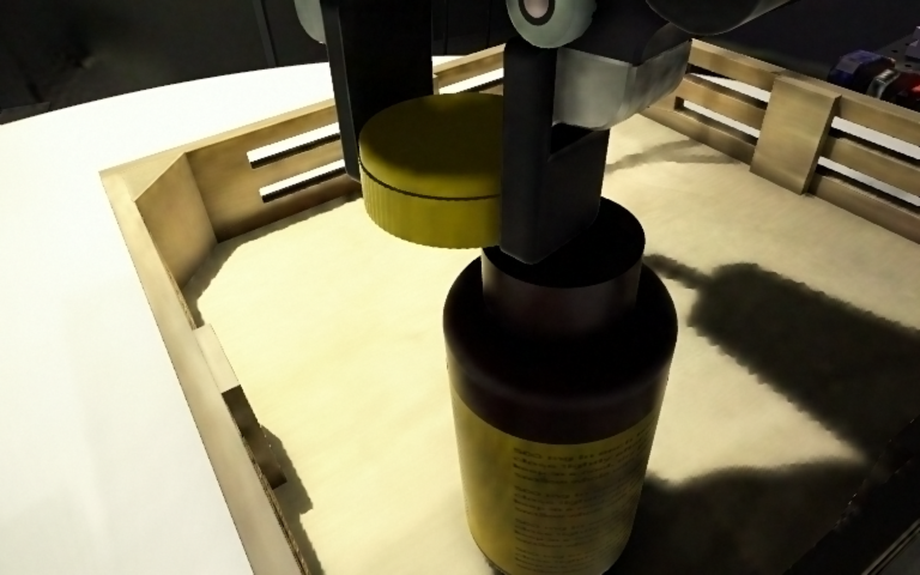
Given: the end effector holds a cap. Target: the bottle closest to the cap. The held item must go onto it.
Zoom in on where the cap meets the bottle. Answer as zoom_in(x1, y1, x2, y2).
zoom_in(150, 0, 710, 560)
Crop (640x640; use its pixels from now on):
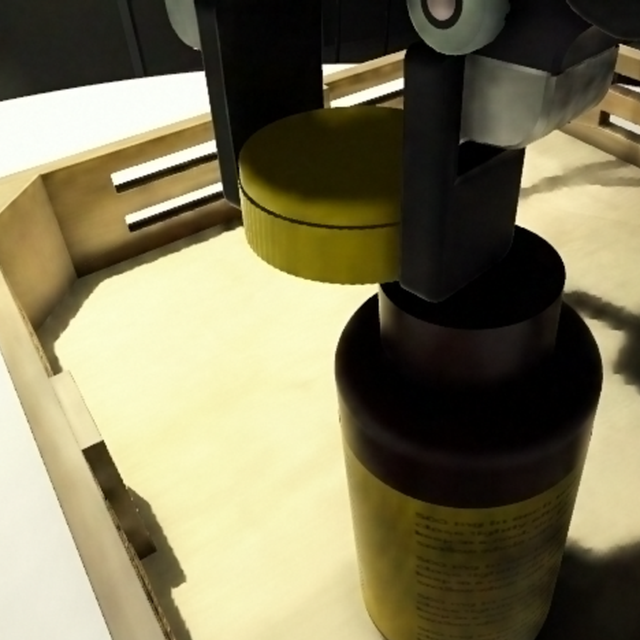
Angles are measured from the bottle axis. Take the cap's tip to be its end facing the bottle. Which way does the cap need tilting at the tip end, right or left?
Right
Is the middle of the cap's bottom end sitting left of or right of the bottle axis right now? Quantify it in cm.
1.95 cm left
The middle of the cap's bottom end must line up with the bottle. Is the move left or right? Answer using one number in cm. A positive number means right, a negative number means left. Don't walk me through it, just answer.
1.95
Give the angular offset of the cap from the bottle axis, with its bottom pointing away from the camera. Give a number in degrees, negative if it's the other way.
-4
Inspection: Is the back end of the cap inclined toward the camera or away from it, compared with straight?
The back end is inclined 4° away from the camera.
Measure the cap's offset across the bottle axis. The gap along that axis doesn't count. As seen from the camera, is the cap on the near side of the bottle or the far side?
far
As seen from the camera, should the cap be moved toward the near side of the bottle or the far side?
near
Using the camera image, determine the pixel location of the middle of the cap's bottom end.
[357, 222]
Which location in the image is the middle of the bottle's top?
[469, 267]
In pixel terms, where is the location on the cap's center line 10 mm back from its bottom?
[356, 170]
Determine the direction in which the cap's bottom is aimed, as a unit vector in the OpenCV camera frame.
[0.02, 0.79, 0.61]
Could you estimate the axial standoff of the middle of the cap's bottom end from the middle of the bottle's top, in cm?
0.47
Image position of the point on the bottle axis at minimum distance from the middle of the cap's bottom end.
[470, 245]
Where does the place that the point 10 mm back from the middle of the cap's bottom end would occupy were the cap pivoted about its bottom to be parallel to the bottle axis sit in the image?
[353, 172]
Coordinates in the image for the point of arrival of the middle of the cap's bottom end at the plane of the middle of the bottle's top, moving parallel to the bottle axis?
[359, 244]
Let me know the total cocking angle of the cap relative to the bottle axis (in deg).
5
